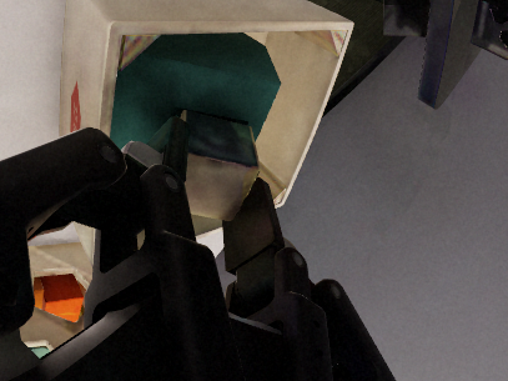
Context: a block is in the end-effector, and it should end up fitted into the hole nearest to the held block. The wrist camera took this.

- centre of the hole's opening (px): (201, 143)
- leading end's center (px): (207, 145)
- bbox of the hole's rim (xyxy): [157, 106, 249, 174]
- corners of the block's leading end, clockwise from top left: (183, 108), (251, 125), (228, 177), (164, 162)
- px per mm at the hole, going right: 2.3
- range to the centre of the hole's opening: 15.9 cm
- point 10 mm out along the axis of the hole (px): (202, 159)
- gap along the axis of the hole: 4 mm
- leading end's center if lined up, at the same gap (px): (201, 149)
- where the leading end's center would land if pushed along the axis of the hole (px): (206, 139)
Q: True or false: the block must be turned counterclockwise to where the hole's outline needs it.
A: True
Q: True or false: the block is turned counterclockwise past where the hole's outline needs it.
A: False
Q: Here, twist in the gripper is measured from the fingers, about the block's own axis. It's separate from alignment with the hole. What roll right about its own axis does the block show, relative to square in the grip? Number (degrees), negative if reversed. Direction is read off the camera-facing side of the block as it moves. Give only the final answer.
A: -25
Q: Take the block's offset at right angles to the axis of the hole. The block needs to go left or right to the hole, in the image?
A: Left
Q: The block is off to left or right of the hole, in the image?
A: Right
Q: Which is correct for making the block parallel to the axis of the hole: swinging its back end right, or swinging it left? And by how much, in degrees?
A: right, 1 degree
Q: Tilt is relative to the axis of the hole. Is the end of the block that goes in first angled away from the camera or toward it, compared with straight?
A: away
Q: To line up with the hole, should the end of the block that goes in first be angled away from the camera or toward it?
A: toward
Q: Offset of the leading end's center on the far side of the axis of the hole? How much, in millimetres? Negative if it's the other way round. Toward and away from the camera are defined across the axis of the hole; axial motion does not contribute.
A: -2
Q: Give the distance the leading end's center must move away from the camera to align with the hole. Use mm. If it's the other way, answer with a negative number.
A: +2
